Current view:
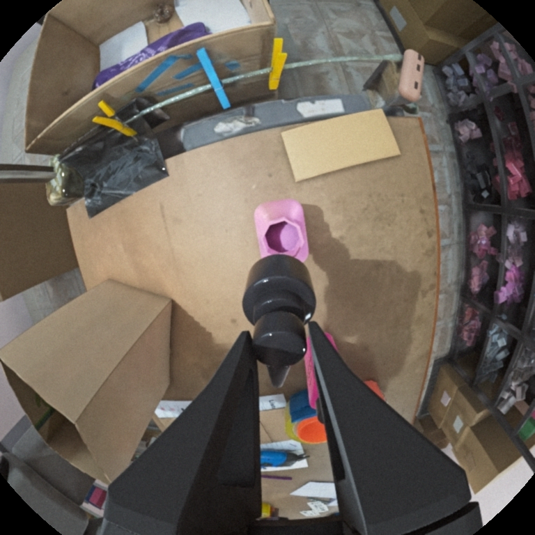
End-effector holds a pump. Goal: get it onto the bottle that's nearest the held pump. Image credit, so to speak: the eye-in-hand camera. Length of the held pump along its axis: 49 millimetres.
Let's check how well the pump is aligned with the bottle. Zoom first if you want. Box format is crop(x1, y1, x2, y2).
crop(180, 190, 410, 420)
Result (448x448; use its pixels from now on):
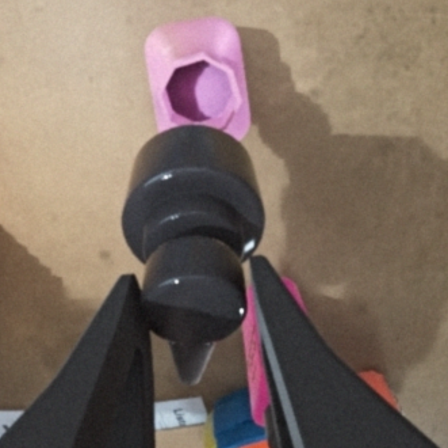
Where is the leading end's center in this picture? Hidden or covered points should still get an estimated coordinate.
(193, 181)
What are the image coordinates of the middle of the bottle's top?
(199, 97)
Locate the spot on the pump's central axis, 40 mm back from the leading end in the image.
(193, 283)
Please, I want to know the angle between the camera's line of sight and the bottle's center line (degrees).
9°
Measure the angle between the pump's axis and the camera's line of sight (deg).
32°
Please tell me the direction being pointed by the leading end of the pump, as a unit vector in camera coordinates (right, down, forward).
[0.04, -0.47, 0.88]
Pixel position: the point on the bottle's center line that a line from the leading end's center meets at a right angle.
(202, 118)
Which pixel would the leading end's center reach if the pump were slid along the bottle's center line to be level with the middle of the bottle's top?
(192, 147)
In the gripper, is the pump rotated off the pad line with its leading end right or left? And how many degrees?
Right, 2°
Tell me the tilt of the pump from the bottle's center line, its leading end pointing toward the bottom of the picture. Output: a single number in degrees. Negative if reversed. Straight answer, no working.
-13
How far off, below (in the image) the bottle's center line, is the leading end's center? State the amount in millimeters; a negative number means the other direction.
18.0
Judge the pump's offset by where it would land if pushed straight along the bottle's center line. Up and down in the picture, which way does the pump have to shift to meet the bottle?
Up
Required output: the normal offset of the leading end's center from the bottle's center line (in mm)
18.2 mm
